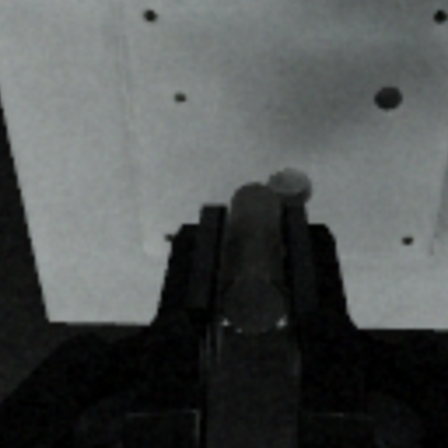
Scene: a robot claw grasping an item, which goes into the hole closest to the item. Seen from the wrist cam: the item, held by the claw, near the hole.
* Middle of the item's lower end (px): (254, 205)
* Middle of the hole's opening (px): (289, 188)
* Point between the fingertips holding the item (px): (253, 247)
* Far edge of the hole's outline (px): (290, 207)
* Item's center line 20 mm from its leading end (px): (254, 239)
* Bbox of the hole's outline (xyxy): [266, 169, 313, 207]
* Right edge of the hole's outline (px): (314, 188)
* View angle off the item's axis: 28°
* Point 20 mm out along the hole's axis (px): (292, 227)
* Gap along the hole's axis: 21 mm
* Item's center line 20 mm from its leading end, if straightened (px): (253, 251)
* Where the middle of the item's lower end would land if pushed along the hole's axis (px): (255, 166)

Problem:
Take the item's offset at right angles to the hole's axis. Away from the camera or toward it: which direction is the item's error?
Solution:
Toward the camera.

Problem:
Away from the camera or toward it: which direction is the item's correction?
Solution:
Away from the camera.

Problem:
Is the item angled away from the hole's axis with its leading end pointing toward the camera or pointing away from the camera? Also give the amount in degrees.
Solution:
12° away

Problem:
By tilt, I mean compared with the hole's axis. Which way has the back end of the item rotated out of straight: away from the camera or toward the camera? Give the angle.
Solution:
Toward the camera, 12°
